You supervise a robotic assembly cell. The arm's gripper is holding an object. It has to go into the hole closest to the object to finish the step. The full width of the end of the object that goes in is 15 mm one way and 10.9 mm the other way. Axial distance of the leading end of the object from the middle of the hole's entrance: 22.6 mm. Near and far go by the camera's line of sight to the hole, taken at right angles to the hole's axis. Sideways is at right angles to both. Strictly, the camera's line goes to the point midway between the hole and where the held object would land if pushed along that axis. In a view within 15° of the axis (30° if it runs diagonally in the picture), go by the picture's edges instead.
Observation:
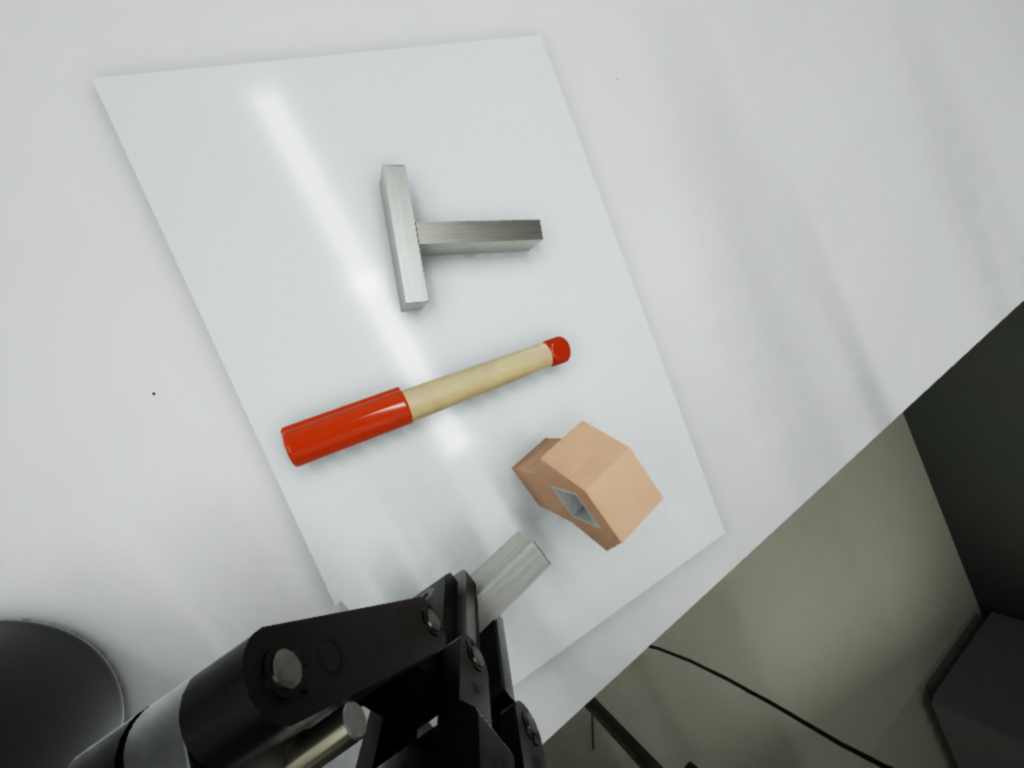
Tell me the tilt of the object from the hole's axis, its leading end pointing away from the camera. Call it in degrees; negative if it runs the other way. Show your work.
If it were straight, the object would be seen about 82° from end-on
It's seen about 82° from end-on
Its back end leans 82 - 82 = 0°
=> 0
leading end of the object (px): (534, 546)
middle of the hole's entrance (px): (574, 505)
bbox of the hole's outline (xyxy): [552, 487, 597, 525]
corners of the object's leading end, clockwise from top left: (518, 530), (534, 540), (551, 564), (534, 551)
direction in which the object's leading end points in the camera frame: [0.75, -0.58, 0.32]
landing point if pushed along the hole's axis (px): (577, 504)
